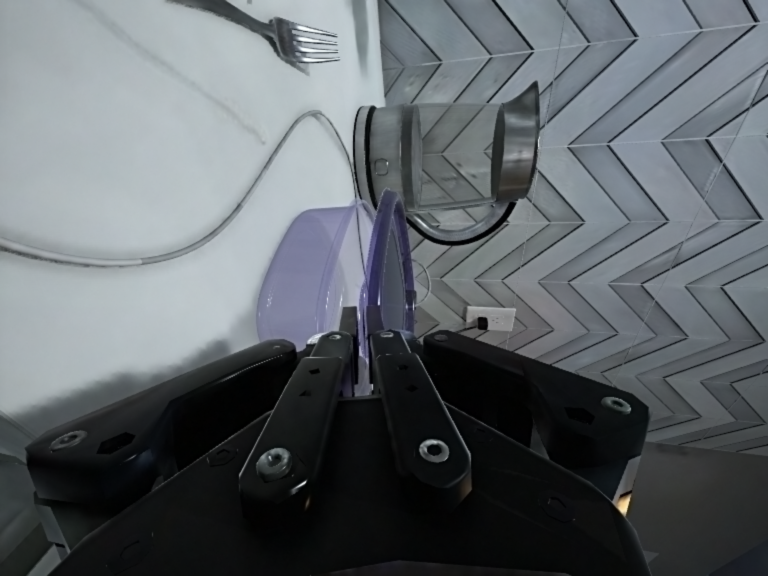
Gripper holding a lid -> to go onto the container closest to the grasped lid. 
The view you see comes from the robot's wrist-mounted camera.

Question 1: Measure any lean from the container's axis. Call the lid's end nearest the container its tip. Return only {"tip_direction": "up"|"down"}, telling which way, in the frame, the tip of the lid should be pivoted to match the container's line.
{"tip_direction": "up"}
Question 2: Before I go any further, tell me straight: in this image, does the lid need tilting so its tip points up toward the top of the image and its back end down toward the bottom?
Yes
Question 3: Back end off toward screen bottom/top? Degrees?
Toward screen top, 3°
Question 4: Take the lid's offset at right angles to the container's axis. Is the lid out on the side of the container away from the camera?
No
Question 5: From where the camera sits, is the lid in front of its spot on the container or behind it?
in front
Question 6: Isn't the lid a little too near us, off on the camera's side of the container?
Yes
